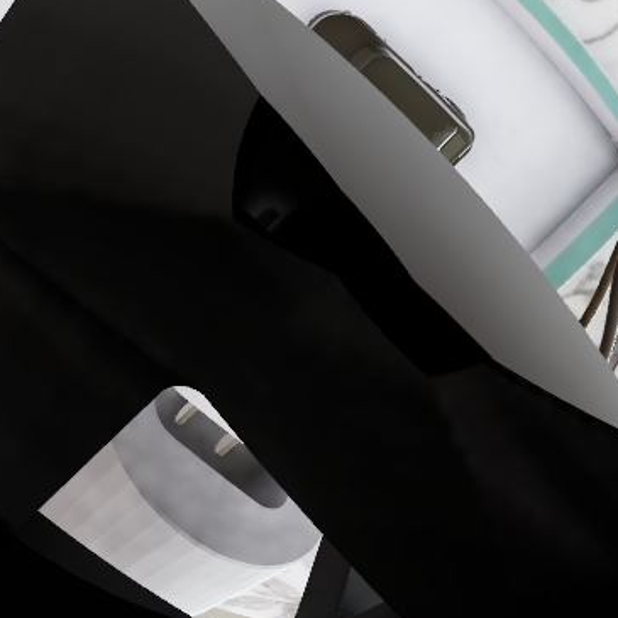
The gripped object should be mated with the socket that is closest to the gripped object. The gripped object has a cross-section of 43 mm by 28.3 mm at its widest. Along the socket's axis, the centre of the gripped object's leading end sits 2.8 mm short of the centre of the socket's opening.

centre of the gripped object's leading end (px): (197, 436)

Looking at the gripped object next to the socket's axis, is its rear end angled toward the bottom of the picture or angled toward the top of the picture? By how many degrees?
0.1° up

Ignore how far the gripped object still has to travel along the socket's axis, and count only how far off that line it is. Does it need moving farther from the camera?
Yes.
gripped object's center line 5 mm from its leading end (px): (209, 425)
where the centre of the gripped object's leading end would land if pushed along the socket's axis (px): (190, 442)
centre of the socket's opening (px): (229, 435)

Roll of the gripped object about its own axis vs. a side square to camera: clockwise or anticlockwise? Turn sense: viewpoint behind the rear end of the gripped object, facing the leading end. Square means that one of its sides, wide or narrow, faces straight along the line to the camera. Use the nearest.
anticlockwise
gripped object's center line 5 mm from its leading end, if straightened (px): (209, 425)

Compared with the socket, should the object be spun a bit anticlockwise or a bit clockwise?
clockwise
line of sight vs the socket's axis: 55.0°
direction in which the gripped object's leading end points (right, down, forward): [-0.66, 0.65, 0.38]
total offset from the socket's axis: 16 mm
